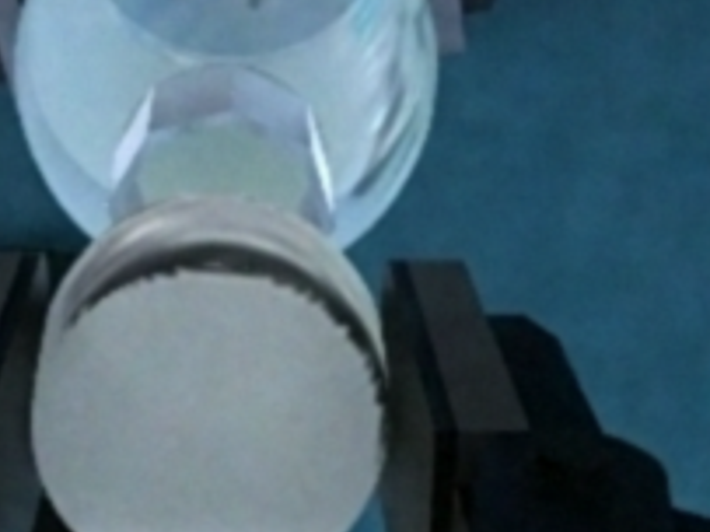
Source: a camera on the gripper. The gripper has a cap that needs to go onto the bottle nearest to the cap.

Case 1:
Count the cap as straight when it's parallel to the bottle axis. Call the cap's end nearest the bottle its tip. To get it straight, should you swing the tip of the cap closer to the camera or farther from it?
closer
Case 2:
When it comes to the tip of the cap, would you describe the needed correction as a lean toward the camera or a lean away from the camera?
Toward
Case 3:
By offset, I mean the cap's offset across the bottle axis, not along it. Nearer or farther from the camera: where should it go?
farther
